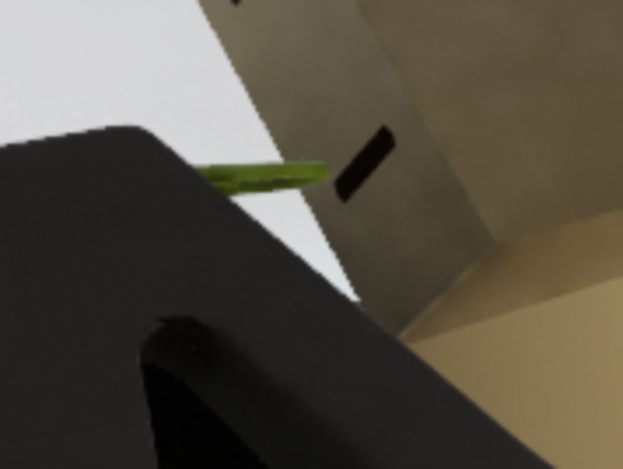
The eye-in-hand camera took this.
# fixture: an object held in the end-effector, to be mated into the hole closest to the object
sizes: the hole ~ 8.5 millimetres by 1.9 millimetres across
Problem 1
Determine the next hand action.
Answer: Tilt the object's back end 8° down in the image and 3° towards the camera, pivoting on its leading end. Twist it 22° counterclockwise, as seen from its back end. Then push it straight in.
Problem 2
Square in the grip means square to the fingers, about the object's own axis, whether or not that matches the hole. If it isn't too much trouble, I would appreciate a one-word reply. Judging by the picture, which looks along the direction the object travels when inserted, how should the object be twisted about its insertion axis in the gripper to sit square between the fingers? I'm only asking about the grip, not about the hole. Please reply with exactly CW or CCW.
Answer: CCW
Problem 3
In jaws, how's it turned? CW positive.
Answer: +21°
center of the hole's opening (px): [363, 164]
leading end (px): [320, 175]
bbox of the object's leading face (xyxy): [296, 161, 345, 188]
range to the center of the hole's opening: 11.7 cm
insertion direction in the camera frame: [0.78, -0.15, 0.61]
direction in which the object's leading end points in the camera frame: [0.82, -0.02, 0.57]
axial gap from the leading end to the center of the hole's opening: 4.4 mm
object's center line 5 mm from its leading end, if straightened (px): [265, 187]
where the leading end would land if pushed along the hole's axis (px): [365, 165]
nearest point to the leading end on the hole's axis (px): [318, 174]
